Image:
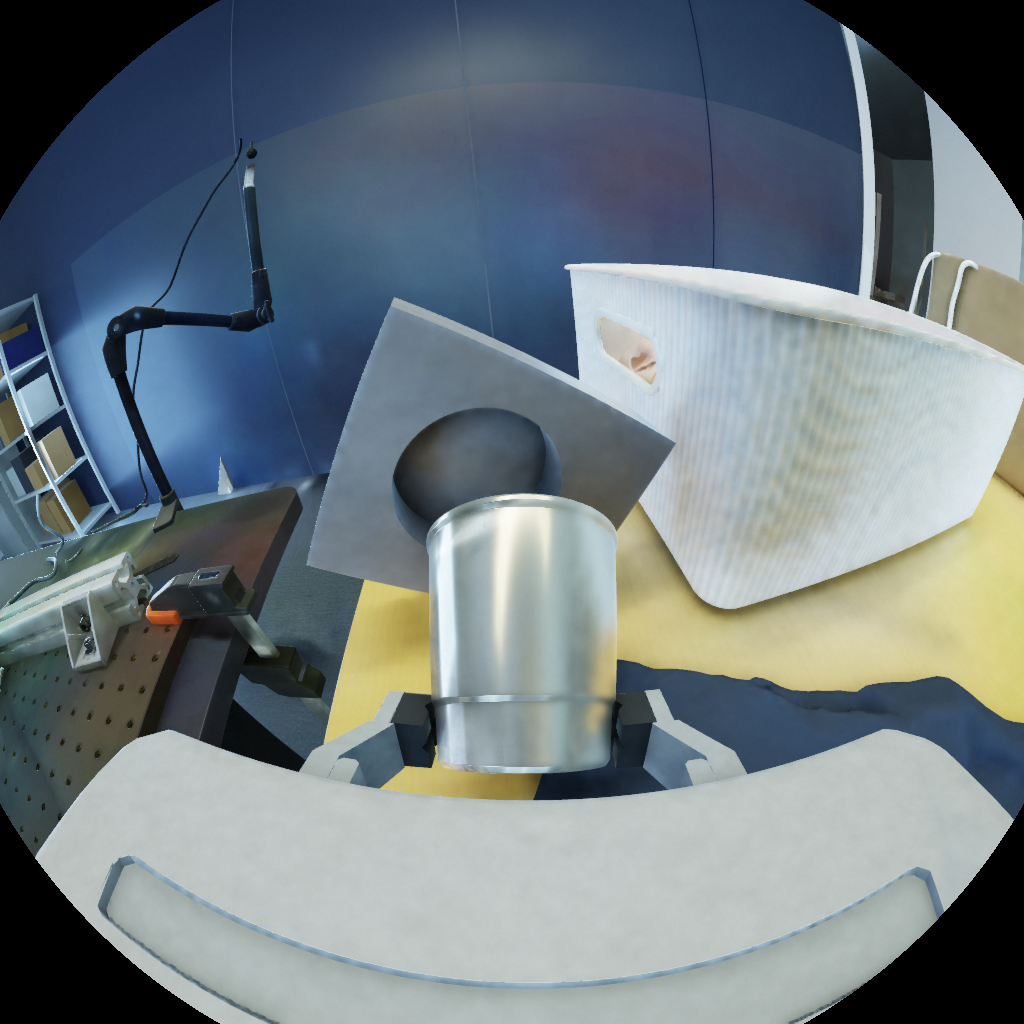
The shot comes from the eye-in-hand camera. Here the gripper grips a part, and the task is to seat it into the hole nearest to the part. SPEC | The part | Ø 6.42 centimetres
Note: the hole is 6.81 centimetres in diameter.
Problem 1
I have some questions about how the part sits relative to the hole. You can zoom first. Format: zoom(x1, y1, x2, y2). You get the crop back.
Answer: zoom(210, 260, 760, 810)
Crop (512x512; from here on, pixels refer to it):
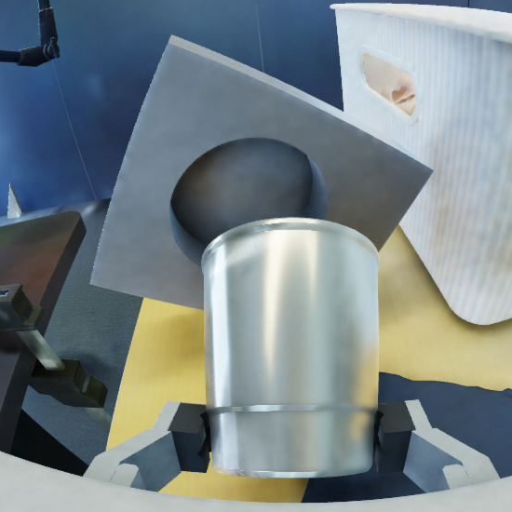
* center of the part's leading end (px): [290, 268]
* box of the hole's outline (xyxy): [168, 137, 327, 277]
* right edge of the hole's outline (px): [326, 186]
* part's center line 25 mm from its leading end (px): [291, 333]
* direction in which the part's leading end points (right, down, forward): [0.00, -0.84, 0.55]
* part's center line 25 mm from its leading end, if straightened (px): [311, 317]
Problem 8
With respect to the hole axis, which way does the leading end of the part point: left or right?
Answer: right
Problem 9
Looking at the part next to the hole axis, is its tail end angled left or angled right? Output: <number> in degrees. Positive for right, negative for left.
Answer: -18.5
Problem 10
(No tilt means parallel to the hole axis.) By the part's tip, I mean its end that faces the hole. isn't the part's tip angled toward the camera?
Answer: yes
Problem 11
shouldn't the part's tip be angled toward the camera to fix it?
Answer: no
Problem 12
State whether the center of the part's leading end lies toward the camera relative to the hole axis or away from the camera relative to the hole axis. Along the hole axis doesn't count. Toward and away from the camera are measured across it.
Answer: away
